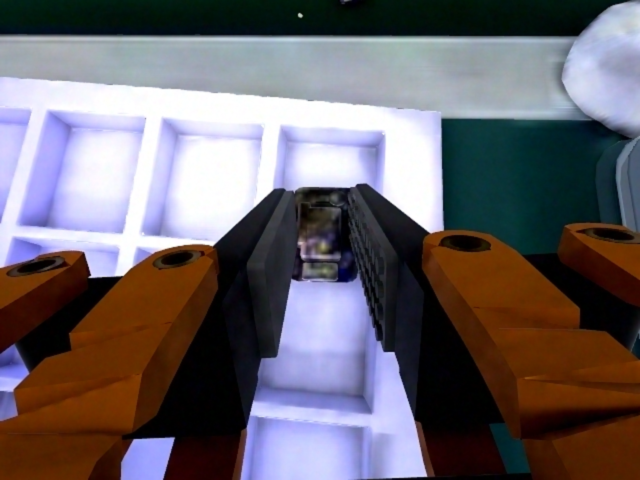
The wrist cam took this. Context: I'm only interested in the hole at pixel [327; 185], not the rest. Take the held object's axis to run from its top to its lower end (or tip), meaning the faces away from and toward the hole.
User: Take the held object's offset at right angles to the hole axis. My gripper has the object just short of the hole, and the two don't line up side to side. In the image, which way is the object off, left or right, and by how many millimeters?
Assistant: Left, 1.7 mm
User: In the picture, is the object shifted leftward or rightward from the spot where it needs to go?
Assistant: It's shifted leftward.
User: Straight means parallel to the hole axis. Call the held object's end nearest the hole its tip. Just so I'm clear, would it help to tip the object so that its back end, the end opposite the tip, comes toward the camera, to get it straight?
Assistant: Yes
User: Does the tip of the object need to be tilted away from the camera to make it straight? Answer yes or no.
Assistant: yes
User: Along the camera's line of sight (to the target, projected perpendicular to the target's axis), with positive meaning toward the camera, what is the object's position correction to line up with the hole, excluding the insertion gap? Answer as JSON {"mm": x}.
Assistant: {"mm": -21.8}
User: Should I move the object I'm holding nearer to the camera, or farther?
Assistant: I should move it farther.
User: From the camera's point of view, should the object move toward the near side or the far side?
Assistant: Toward the far side.
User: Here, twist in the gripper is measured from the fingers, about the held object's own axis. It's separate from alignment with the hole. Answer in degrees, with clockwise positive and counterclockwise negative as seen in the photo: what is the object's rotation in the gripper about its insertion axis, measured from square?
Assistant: +5°
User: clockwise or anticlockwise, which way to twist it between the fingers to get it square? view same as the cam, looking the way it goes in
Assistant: anticlockwise
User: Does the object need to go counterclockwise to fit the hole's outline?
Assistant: No
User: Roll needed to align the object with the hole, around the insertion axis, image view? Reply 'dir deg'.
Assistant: cw 3
